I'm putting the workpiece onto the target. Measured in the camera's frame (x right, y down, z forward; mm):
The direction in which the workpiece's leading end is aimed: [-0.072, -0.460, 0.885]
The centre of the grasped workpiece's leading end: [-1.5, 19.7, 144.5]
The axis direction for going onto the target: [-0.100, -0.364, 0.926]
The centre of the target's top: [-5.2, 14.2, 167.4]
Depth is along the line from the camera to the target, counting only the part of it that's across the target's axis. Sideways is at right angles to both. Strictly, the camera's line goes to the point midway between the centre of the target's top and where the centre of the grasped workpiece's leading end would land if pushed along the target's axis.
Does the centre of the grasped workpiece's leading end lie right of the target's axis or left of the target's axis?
right
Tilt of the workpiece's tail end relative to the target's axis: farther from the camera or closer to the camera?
farther
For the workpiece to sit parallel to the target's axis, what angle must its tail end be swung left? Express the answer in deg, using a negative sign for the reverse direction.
-2
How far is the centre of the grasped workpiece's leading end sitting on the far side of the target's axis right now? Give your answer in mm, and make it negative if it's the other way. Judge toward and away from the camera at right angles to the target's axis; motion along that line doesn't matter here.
-3.0
